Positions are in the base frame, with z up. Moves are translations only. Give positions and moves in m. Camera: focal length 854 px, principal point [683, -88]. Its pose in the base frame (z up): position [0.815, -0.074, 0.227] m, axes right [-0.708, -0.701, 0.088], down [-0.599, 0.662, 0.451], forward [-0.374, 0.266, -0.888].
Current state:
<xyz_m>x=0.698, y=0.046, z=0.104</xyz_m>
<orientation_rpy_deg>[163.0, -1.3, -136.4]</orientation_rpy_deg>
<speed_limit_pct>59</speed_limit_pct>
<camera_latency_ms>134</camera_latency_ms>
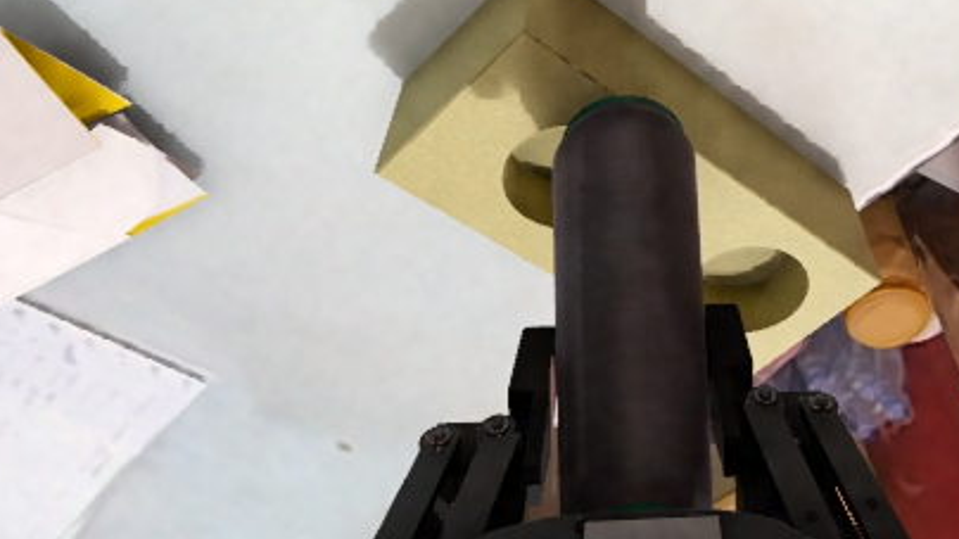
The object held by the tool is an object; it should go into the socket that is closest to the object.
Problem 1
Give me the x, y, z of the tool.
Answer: x=0.698, y=0.046, z=0.104
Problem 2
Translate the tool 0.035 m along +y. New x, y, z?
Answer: x=0.698, y=0.081, z=0.104
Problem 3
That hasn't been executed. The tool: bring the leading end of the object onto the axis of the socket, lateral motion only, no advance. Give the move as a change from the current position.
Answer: x=0.002, y=0.020, z=0.000
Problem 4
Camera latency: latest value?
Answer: 134 ms
